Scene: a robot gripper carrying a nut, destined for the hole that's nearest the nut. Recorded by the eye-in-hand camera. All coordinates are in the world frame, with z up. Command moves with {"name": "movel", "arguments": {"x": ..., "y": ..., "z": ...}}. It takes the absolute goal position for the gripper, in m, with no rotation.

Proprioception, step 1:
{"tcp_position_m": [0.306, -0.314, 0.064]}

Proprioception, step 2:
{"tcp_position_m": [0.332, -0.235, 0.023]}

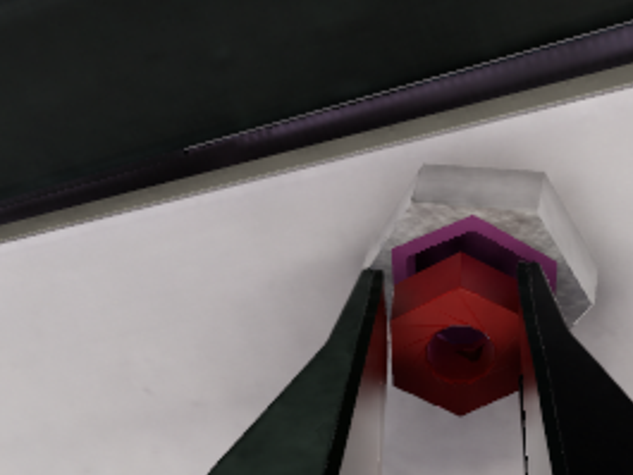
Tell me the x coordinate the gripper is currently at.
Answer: 0.332 m

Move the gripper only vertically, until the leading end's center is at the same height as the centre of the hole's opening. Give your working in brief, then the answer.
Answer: Now at [0.332, -0.235, 0.023]
Move by [0.000, 0.000, -0.005]
x: 0.332 + 0.000 = 0.332
y: -0.235 + 0.000 = -0.235
z: 0.023 - 0.005 = 0.018
=> {"name": "movel", "arguments": {"x": 0.332, "y": -0.235, "z": 0.018}}

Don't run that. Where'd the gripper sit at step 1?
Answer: [0.306, -0.314, 0.064]
